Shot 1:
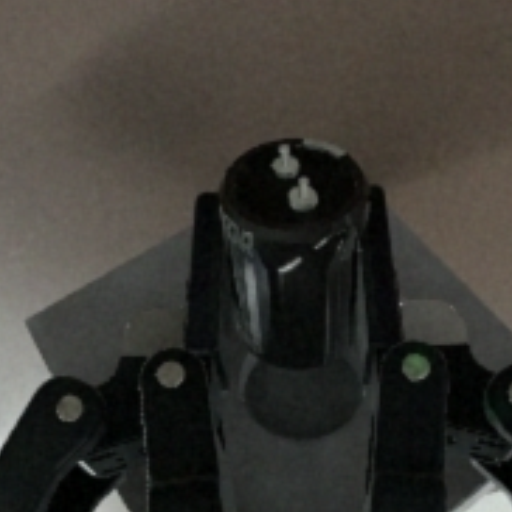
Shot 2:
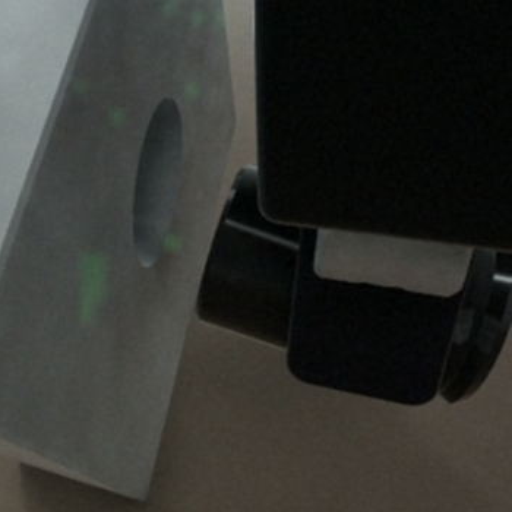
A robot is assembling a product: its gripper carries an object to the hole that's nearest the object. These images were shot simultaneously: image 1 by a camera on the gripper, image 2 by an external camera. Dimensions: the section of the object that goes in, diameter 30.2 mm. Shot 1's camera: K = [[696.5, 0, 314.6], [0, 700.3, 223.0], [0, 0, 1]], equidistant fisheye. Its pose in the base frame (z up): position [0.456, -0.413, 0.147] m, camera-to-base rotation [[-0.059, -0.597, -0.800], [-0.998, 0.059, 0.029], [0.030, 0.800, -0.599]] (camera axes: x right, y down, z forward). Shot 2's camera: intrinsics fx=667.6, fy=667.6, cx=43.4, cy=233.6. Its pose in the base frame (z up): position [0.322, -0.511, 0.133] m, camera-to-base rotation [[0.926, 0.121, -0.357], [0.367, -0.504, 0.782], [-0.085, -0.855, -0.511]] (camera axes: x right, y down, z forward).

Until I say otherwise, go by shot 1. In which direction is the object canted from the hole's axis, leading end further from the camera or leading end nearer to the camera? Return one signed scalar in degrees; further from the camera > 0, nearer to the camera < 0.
-9
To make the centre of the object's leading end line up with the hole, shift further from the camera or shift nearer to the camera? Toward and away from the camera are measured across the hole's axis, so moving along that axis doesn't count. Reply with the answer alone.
Nearer
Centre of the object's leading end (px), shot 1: (298, 320)
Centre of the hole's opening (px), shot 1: (301, 381)
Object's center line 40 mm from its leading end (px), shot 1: (295, 196)
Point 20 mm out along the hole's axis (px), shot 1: (300, 344)
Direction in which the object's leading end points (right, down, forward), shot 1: [0.00, 0.72, 0.70]
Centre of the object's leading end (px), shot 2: (219, 242)
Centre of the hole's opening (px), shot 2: (160, 183)
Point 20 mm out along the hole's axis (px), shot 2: (273, 197)
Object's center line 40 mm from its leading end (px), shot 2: (455, 312)
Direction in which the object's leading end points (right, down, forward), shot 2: [-0.90, -0.29, 0.32]
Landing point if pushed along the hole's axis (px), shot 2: (160, 233)
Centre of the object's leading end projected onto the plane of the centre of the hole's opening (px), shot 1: (299, 341)
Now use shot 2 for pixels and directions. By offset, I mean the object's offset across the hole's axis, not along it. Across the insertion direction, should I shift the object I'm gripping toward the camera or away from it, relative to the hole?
I should shift it toward the camera.
